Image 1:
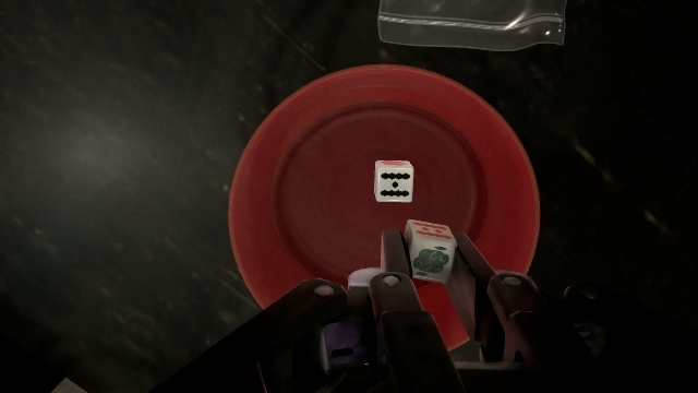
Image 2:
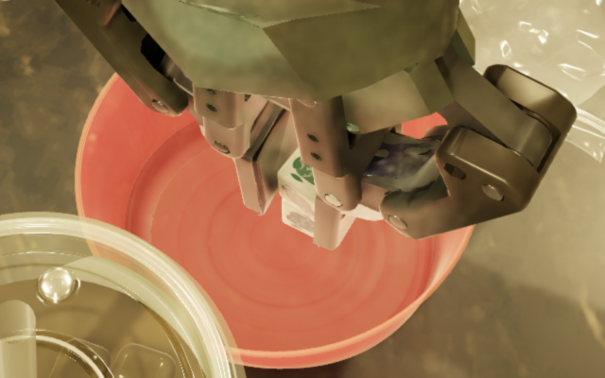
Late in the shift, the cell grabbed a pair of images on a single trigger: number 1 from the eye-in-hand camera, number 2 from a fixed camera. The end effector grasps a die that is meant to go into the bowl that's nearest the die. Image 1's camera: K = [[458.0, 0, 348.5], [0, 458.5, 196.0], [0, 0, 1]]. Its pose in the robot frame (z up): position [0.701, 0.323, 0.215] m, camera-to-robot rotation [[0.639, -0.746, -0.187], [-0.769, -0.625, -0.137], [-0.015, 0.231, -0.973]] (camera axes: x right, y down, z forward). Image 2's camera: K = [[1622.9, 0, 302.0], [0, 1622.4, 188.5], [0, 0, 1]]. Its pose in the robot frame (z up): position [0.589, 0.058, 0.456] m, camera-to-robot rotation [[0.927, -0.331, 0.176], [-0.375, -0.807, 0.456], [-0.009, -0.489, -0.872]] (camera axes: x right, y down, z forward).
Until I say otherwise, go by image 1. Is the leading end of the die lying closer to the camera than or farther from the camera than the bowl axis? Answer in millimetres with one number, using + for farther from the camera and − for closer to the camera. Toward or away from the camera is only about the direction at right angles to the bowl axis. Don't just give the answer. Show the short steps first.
Image 1: leading end at [423, 241], bowl at [382, 226]
Image 2: leading end at [316, 191], bowl at [277, 166]
Let g be the gap along the axis, d the offset away from image 1's camera, and s the offset to the right in image 1
s ≈ 13.1 mm
In image 1 it looks 8.1 mm out along the axis: 0.3 g + 0.95 d - 0.12 s = 8.1
In image 2 it looks -7.5 mm out along the axis: 0.5 g - 0.84 d - 0.19 s = -7.5
Solving: g = 4.6 mm, d = 8.7 mm
=> +8.7
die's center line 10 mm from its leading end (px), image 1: [428, 252]
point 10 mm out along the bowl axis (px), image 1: [384, 235]
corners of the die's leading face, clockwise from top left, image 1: [407, 218], [449, 224], [439, 263], [398, 257]
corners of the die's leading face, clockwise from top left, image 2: [311, 155], [356, 185], [321, 227], [277, 196]
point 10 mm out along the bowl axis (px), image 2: [276, 148]
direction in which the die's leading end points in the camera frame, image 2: [0.03, 0.41, 0.91]
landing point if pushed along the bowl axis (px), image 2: [316, 198]
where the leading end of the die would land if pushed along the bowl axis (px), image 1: [422, 237]

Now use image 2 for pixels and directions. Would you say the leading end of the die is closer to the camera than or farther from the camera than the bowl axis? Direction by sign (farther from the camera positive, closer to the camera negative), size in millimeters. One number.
-11.1
